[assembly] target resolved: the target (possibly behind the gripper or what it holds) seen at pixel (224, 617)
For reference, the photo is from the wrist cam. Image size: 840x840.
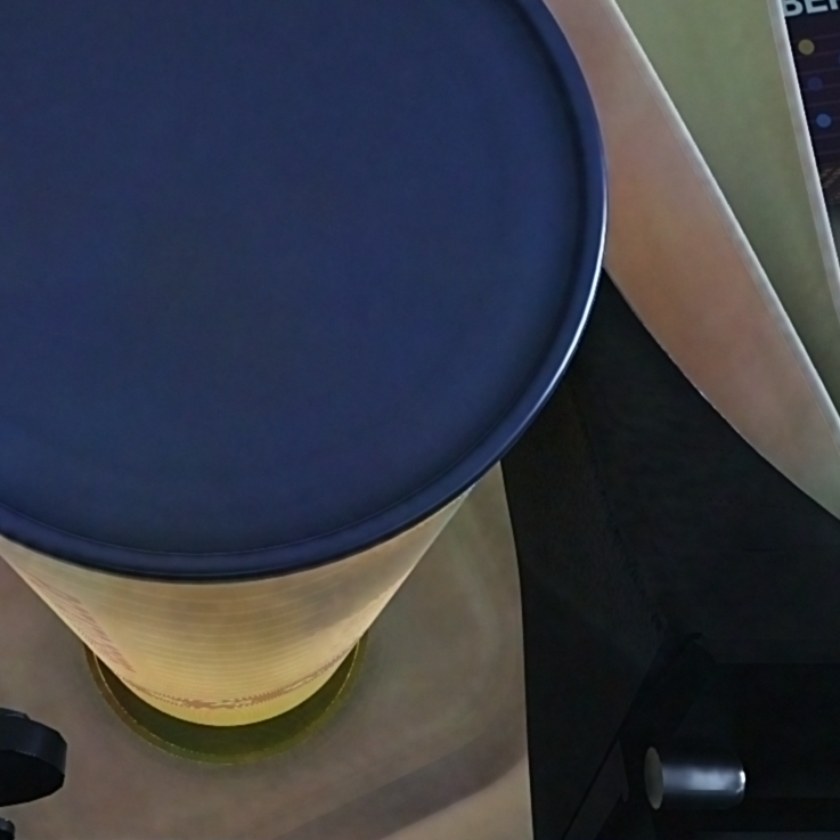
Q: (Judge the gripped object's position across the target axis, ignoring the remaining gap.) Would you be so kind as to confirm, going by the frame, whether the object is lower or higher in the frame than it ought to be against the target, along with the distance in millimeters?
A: Higher, 6.9 mm

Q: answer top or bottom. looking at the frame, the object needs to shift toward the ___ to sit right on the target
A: bottom

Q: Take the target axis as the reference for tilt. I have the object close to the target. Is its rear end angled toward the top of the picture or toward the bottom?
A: Top

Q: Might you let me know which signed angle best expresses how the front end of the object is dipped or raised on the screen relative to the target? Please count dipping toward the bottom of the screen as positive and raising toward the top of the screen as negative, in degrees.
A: +3°

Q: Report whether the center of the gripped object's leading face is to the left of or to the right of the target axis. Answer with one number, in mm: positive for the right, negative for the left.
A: 0.1

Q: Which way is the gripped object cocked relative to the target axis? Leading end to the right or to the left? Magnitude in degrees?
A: left, 1°
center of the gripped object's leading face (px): (224,585)
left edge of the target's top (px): (80,618)
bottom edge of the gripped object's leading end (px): (224,725)
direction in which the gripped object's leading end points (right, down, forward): [0.02, 0.23, 0.97]

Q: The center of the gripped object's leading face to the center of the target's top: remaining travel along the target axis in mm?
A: Unclear from nearly end-on: about 3 to 35 mm. A look from the side would help.
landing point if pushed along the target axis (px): (224,589)
